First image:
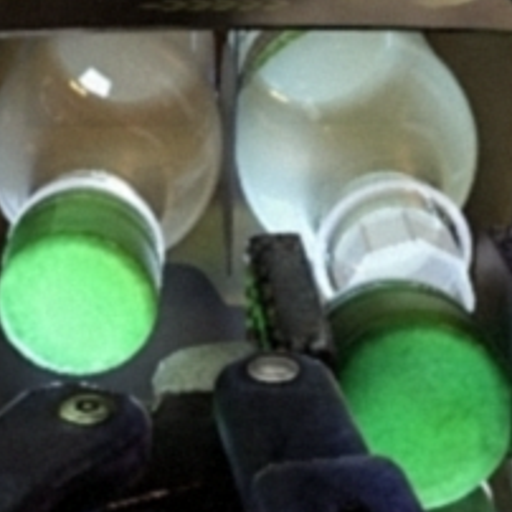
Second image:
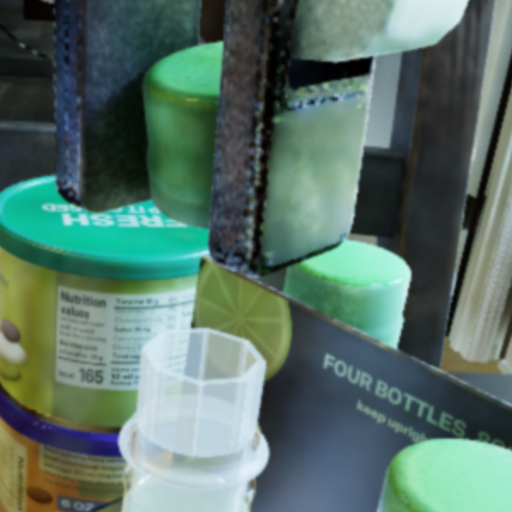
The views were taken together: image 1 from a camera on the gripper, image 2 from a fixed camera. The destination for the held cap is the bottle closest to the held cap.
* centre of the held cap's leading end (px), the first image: (389, 371)
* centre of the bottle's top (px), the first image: (408, 300)
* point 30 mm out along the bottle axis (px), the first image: (443, 397)
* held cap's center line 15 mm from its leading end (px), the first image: (410, 407)
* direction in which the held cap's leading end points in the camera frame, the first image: [0.00, -0.18, 0.98]
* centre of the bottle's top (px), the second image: (203, 355)
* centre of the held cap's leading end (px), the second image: (241, 188)
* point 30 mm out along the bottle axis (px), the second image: (223, 180)
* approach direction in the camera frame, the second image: [-0.08, 0.88, 0.47]
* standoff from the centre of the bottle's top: 31.9 mm
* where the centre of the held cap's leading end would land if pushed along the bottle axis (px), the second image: (217, 382)
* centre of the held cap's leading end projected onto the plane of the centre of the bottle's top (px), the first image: (359, 270)

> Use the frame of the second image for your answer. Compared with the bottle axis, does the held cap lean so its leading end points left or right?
right

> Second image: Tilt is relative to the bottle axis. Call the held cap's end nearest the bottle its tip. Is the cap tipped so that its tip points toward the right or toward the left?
Its tip points toward the right.

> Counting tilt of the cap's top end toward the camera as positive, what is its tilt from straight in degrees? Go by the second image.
9°

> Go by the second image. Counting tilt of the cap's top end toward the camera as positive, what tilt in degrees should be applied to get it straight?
-9°

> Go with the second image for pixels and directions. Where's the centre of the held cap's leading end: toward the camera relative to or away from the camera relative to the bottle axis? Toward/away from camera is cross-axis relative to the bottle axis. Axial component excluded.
toward

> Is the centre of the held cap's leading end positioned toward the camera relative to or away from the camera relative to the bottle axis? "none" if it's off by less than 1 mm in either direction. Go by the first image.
toward

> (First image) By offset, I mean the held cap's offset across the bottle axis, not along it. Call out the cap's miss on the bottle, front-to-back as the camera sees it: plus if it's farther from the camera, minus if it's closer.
-7.3 mm
